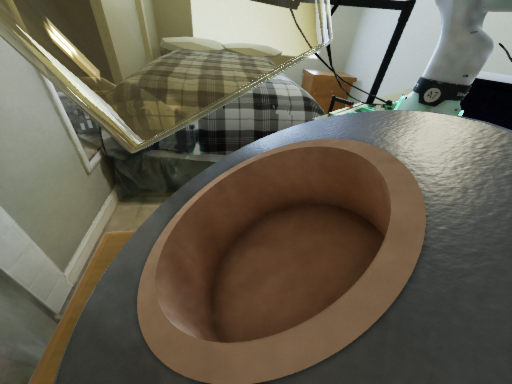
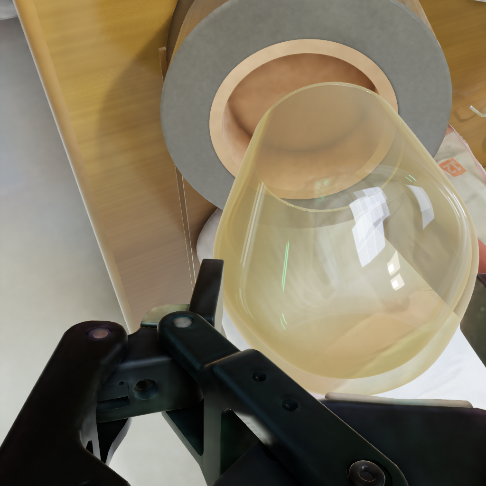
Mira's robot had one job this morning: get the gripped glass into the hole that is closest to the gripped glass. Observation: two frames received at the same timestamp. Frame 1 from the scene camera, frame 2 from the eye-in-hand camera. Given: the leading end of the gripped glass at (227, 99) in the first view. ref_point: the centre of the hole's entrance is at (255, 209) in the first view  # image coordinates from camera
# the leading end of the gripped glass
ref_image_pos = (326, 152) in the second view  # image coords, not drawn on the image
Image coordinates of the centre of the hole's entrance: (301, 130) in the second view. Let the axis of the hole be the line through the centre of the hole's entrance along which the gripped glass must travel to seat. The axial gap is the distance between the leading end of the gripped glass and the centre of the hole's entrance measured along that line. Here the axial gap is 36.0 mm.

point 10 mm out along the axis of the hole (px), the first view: (243, 188)
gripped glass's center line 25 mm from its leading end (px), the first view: (183, 12)
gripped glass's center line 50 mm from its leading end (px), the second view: (335, 225)
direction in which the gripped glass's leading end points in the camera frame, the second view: [0.05, -0.69, 0.73]
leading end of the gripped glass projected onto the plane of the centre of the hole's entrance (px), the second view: (321, 109)
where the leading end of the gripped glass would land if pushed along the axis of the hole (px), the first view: (269, 182)
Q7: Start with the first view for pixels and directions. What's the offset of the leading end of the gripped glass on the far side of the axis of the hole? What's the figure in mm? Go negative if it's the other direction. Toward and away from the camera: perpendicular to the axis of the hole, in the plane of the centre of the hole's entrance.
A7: 12
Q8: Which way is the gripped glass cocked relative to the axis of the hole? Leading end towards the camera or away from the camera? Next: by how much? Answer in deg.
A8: towards, 4 degrees
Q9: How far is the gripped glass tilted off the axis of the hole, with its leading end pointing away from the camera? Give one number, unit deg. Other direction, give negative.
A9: -4
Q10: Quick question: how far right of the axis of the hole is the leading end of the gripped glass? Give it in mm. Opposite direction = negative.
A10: 10
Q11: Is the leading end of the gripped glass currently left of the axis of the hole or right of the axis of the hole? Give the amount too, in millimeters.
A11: right, 10 mm
